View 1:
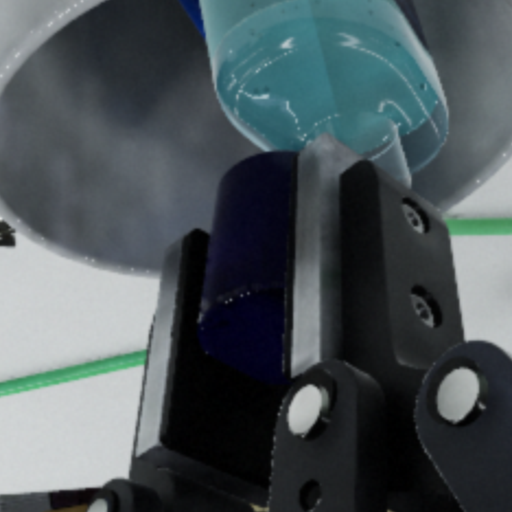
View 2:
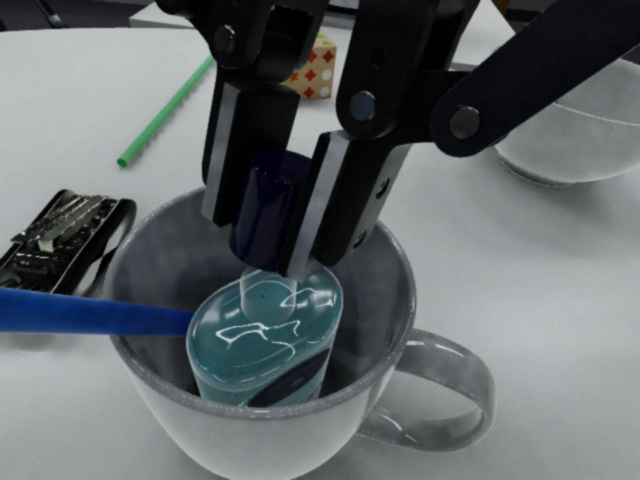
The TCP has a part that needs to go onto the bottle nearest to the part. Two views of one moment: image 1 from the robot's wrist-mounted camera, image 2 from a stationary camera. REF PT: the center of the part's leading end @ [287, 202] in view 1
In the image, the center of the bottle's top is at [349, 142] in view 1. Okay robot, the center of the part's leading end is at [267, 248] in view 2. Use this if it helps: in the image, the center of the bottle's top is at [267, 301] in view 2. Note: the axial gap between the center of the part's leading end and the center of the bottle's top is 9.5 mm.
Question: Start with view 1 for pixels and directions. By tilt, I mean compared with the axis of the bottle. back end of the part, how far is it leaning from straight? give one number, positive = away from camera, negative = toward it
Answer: -17°

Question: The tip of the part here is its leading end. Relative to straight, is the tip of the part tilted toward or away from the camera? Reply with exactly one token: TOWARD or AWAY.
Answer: AWAY

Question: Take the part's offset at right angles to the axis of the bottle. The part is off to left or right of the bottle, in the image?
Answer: Left

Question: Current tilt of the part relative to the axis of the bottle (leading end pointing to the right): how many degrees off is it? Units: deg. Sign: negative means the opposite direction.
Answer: 9

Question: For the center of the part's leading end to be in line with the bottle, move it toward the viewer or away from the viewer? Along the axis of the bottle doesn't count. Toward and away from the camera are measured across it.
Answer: Away

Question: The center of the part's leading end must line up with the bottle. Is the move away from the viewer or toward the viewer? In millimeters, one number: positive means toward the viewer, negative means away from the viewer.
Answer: -2.1
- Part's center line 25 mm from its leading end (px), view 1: [281, 333]
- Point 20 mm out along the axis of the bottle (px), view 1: [376, 250]
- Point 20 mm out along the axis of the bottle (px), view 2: [267, 254]
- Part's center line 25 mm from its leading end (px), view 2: [291, 170]
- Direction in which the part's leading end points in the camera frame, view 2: [-0.32, 0.81, 0.50]
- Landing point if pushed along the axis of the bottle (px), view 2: [267, 269]
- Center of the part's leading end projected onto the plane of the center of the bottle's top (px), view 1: [277, 151]

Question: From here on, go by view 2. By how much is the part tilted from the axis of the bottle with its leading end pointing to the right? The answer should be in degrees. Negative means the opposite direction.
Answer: -15

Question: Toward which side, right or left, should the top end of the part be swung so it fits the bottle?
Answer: left
